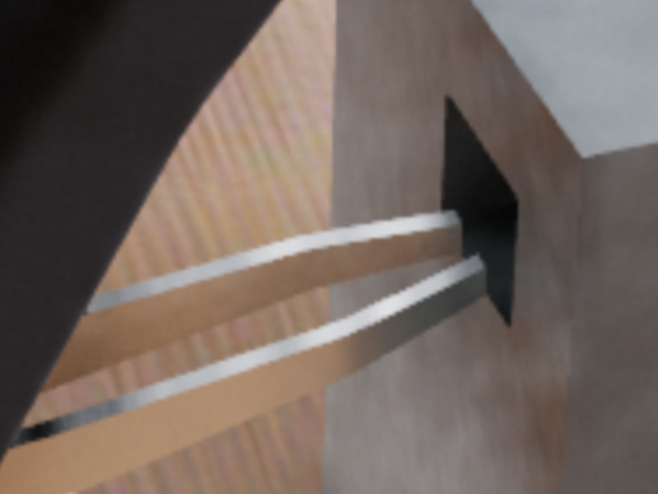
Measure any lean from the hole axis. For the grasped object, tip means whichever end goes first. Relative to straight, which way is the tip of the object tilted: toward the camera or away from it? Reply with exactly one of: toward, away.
toward

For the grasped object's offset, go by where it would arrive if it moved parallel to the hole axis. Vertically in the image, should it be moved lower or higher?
Higher

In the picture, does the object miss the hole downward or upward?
It misses downward in the picture.

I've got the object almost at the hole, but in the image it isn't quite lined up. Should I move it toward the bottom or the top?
top

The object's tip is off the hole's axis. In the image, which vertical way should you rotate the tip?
Down

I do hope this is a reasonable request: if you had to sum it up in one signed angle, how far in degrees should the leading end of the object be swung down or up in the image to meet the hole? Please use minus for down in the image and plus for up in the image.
-7.6°

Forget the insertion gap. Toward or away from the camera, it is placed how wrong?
Too much toward the camera

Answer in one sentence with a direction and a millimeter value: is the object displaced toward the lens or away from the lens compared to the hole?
It is displaced 1 mm toward the lens.

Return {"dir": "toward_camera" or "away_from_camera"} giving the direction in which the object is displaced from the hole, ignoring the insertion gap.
{"dir": "toward_camera"}
